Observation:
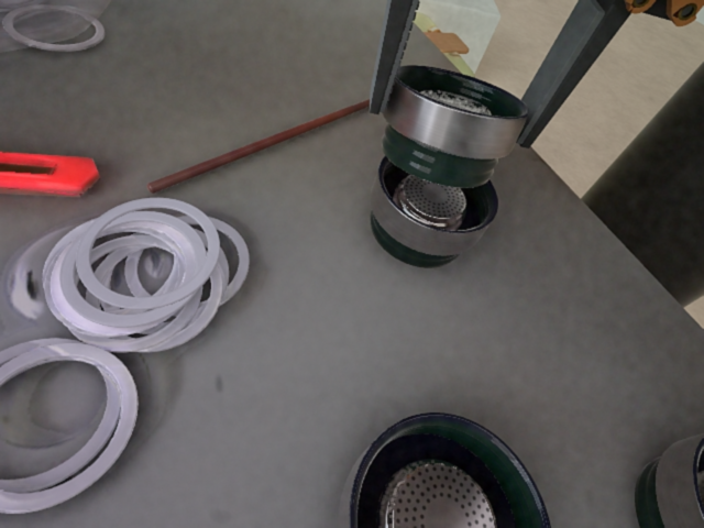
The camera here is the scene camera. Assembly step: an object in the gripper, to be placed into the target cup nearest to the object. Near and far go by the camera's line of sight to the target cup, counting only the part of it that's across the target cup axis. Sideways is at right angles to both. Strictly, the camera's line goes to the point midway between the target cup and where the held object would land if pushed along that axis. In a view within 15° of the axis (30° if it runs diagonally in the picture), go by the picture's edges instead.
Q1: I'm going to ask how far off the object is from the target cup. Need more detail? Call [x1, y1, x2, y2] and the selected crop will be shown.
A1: [310, 40, 560, 290]
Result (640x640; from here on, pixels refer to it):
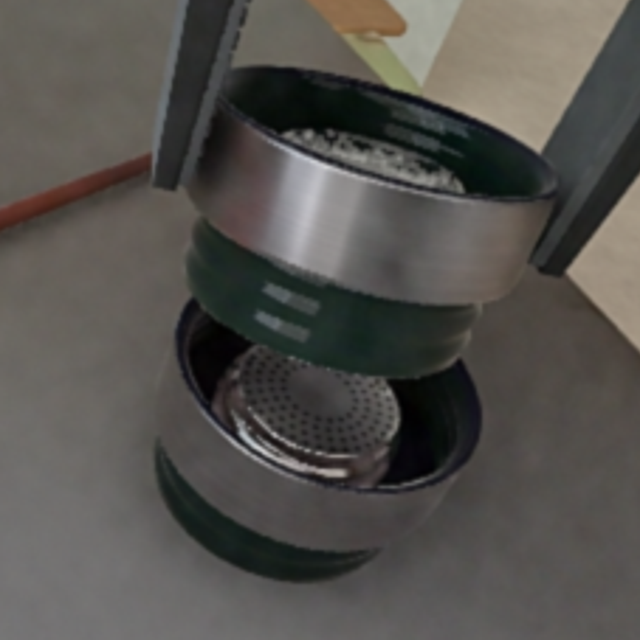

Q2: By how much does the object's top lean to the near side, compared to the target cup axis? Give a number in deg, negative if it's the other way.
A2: -13.6

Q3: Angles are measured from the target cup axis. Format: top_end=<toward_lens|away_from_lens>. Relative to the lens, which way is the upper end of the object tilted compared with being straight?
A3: top_end=away_from_lens

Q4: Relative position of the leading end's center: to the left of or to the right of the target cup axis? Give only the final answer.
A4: left

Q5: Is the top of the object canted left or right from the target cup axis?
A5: left

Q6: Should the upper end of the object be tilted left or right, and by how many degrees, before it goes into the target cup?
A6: Right, 5.5 degrees

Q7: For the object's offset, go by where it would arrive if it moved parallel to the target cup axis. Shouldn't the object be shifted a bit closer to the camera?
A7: Yes

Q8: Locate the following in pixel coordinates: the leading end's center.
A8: (320, 306)

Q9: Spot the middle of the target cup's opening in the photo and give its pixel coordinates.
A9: (331, 369)

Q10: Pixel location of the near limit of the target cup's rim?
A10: (286, 465)

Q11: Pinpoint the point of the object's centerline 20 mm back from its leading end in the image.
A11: (354, 213)

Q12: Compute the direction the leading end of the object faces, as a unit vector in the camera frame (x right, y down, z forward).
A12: [-0.21, 0.77, 0.61]

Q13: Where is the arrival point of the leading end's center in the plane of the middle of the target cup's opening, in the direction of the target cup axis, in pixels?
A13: (304, 340)

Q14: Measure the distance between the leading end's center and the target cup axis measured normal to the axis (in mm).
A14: 9.5
